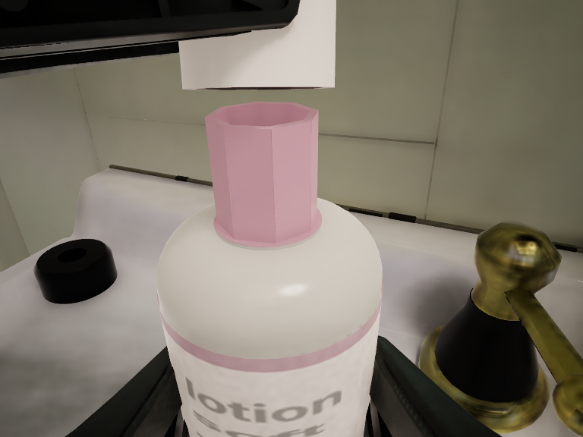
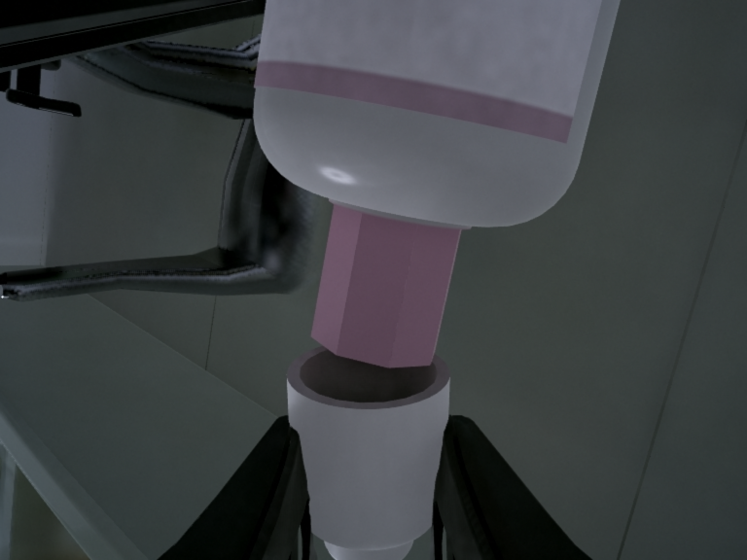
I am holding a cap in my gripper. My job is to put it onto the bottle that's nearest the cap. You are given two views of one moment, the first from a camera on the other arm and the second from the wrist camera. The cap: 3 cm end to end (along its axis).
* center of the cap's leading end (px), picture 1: (259, 88)
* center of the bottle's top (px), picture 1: (261, 113)
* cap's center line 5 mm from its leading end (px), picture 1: (258, 54)
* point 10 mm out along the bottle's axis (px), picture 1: (258, 47)
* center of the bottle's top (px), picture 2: (374, 344)
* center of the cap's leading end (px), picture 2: (368, 370)
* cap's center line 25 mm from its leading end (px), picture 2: (368, 516)
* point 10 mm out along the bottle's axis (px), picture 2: (362, 408)
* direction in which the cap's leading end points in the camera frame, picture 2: [0.00, -0.96, -0.29]
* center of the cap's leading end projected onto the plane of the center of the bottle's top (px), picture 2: (373, 344)
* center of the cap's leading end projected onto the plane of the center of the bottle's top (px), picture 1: (260, 113)

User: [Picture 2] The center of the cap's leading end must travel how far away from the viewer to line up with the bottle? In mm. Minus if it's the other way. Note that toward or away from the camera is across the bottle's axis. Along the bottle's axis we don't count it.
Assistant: +0.2

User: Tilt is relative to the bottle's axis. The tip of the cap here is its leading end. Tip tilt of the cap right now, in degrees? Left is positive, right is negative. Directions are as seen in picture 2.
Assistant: +10°

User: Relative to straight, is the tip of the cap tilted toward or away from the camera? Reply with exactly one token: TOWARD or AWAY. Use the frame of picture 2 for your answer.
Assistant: TOWARD

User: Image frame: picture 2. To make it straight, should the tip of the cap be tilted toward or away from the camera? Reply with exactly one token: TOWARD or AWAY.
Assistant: AWAY
